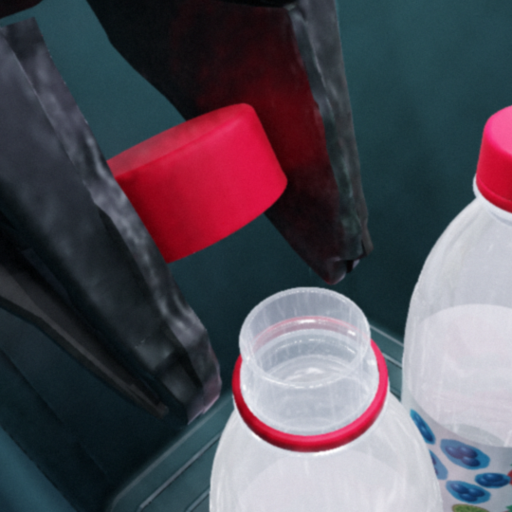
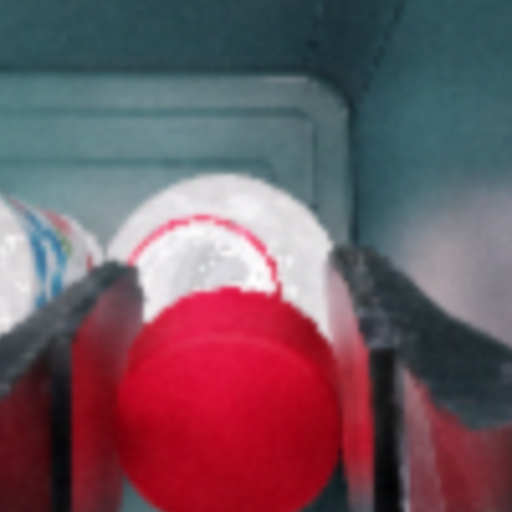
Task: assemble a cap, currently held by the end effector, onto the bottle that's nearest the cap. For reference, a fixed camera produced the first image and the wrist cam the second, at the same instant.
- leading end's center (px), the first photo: [197, 219]
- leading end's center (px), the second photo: [232, 385]
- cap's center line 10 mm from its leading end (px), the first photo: [168, 163]
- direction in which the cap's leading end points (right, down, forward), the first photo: [0.39, 0.84, 0.37]
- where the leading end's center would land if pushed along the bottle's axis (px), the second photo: [241, 370]
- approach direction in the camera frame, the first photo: [0.10, 0.73, 0.67]
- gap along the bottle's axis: 26.6 mm
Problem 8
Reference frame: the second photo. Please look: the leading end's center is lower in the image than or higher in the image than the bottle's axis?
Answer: lower
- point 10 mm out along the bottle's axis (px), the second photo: [187, 296]
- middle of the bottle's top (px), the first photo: [303, 333]
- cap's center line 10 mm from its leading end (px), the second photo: [228, 423]
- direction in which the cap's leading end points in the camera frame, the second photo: [0.00, -0.28, 0.96]
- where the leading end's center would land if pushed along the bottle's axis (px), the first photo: [224, 327]
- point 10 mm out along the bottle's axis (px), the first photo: [299, 296]
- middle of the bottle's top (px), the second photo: [193, 296]
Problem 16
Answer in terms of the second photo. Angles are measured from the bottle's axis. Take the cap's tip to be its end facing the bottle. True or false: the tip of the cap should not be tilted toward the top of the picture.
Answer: True
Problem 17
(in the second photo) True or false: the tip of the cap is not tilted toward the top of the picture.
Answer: False
